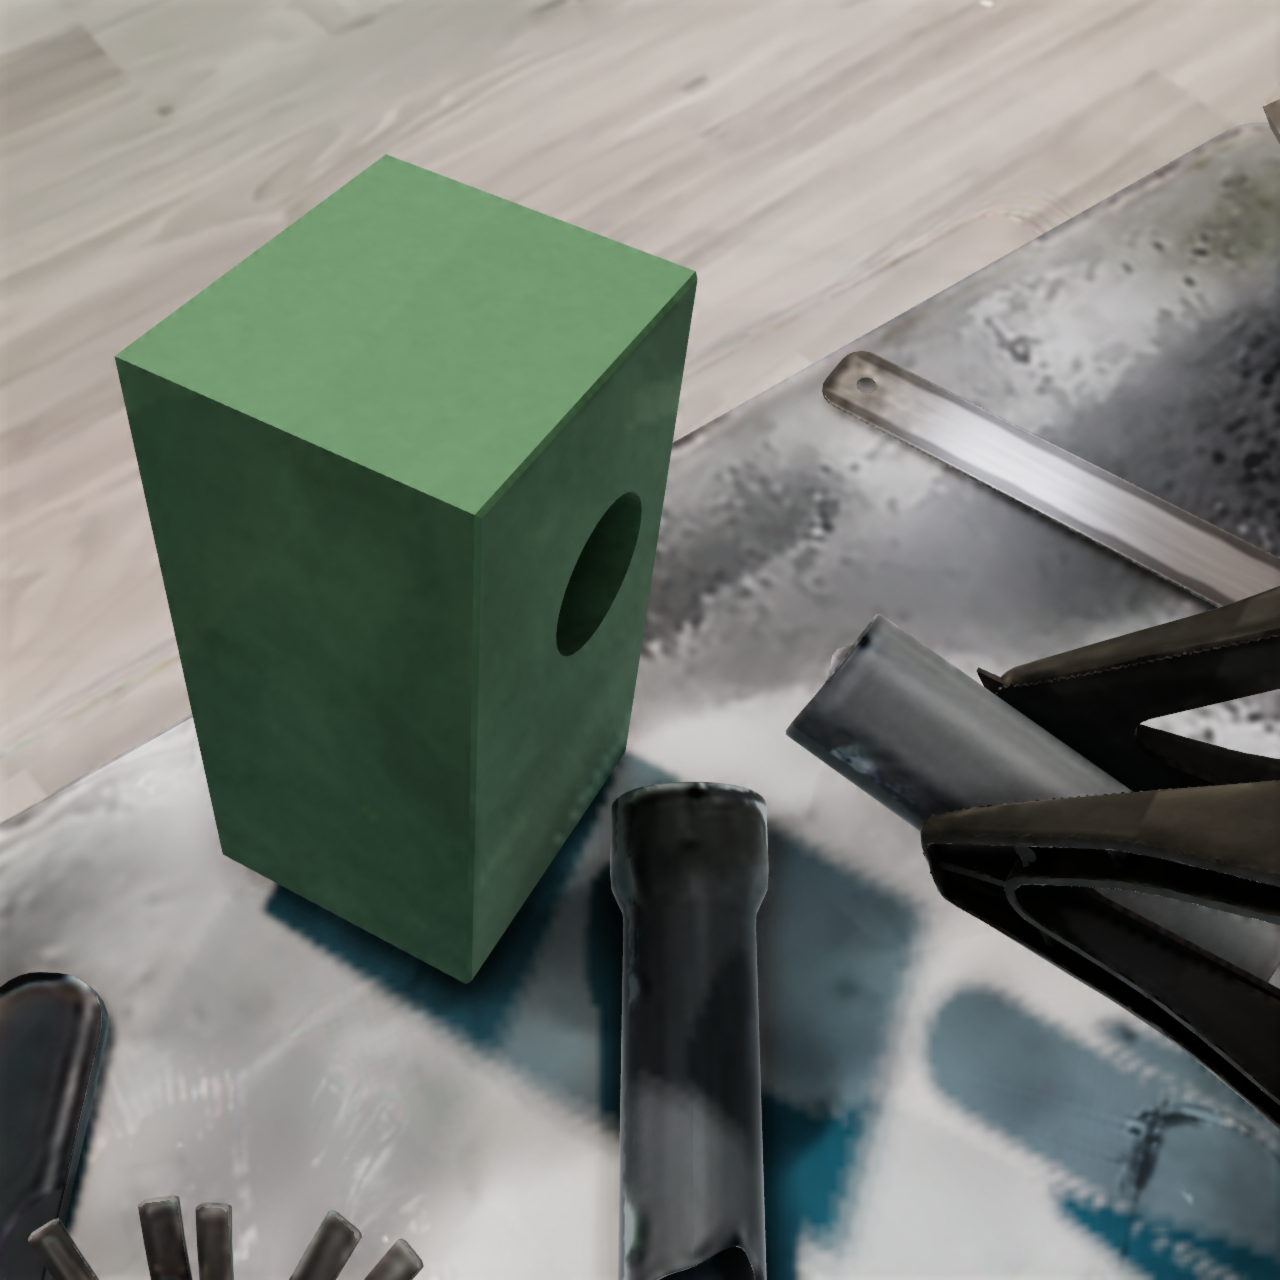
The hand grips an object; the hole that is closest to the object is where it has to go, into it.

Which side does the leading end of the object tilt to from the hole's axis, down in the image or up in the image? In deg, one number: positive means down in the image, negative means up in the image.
-12
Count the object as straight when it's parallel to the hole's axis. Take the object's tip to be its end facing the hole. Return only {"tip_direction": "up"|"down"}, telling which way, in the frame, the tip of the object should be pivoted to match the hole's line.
{"tip_direction": "down"}
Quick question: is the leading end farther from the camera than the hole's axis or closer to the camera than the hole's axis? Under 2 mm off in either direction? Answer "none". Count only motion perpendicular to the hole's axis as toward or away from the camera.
Farther
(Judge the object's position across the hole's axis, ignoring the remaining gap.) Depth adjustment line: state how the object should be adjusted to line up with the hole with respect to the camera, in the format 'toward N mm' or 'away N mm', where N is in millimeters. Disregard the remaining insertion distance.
toward 3.1 mm
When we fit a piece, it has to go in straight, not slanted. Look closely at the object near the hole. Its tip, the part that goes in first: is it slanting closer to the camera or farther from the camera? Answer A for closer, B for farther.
A
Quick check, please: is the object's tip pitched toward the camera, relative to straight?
Yes
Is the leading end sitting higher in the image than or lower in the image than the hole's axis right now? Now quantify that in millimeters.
0.6 mm higher
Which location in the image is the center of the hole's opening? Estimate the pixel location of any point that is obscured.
(600, 574)
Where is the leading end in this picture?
(828, 671)
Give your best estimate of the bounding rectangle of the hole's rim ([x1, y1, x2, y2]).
[556, 491, 641, 656]
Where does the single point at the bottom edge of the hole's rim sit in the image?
(564, 656)
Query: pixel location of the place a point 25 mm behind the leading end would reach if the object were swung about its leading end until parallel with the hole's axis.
(993, 743)
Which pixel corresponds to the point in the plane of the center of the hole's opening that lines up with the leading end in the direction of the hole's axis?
(607, 573)
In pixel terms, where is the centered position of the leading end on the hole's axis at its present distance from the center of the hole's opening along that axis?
(824, 673)
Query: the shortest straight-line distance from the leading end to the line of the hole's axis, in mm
3.1
